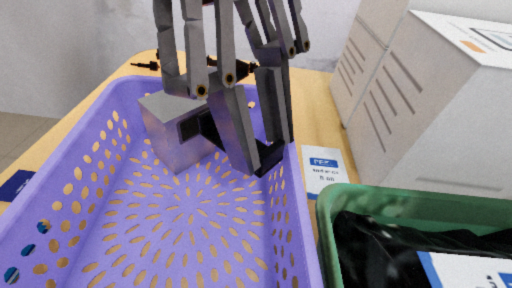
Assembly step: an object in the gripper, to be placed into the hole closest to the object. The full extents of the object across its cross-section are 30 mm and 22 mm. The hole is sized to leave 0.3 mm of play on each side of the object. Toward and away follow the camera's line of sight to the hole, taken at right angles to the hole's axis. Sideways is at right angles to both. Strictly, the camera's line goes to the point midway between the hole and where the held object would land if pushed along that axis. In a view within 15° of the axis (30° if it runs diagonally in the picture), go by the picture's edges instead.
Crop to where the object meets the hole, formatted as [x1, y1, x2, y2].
[160, 40, 320, 200]
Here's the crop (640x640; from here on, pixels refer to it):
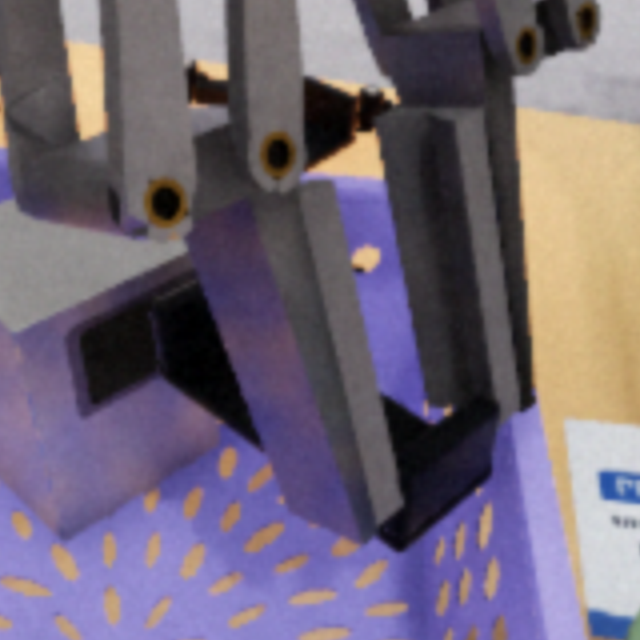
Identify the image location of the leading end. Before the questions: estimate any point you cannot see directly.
(203, 313)
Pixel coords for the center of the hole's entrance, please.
(140, 342)
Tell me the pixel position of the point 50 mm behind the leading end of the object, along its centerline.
(357, 416)
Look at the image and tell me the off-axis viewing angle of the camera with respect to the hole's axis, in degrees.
51°
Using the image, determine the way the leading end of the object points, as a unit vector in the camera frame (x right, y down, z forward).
[-0.73, -0.48, 0.48]
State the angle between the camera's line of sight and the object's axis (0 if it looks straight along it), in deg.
49°
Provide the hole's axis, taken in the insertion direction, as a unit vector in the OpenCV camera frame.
[-0.73, -0.54, 0.42]
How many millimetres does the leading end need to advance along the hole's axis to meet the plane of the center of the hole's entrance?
8 mm
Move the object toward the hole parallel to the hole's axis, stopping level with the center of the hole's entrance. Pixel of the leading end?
(182, 297)
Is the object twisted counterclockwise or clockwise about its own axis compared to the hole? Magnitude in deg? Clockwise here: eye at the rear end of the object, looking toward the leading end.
Counterclockwise, 1°
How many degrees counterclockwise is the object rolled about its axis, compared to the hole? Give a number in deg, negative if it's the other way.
1
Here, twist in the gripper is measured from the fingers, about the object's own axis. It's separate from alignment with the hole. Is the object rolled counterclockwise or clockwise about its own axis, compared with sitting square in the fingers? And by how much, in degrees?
Counterclockwise, 1°
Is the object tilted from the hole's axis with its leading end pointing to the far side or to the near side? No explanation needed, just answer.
Far side
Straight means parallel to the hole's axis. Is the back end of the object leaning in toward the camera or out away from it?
toward
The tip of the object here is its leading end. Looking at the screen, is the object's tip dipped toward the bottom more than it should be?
Yes
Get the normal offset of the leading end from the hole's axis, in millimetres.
15 mm
